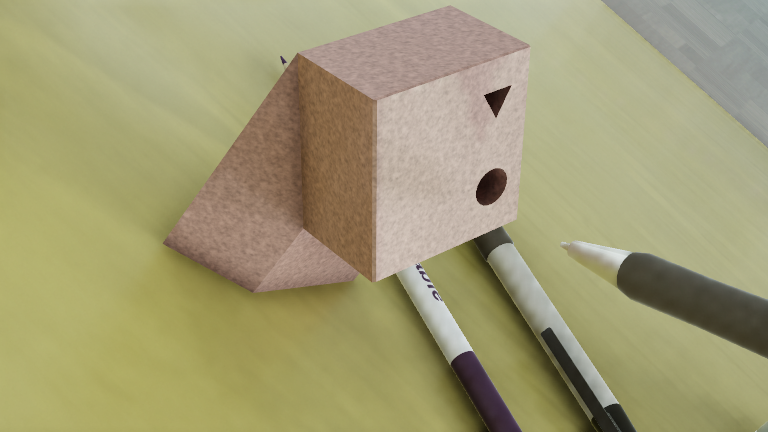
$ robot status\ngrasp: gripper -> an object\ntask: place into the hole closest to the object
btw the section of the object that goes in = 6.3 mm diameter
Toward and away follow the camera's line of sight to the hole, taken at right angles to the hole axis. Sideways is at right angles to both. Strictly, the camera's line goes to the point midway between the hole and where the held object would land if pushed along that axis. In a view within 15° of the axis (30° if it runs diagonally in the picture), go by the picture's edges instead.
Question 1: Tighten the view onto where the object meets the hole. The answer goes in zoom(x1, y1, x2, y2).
zoom(460, 30, 760, 330)
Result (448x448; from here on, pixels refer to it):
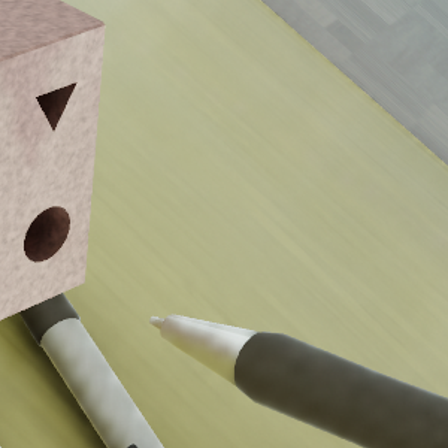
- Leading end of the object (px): [152, 320]
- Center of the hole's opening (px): [47, 234]
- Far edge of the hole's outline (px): [63, 244]
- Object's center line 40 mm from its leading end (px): [387, 415]
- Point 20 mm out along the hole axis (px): [139, 293]
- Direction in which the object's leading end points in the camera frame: [-0.65, -0.29, 0.70]
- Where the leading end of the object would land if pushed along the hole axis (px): [43, 250]
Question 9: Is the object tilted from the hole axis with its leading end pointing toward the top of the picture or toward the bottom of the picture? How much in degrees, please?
Down, 9°
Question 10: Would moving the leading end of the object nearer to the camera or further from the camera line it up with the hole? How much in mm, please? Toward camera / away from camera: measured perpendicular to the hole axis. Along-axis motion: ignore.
Nearer, 1.4 mm
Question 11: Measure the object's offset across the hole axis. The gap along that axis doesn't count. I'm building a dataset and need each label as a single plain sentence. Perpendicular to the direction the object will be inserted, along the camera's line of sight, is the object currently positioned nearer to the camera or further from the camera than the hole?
It is positioned further from the camera.
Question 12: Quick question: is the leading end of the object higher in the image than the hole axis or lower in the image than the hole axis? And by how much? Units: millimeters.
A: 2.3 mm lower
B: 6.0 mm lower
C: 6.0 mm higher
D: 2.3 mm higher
A
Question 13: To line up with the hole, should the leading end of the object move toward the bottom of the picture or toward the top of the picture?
Up
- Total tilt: 9°
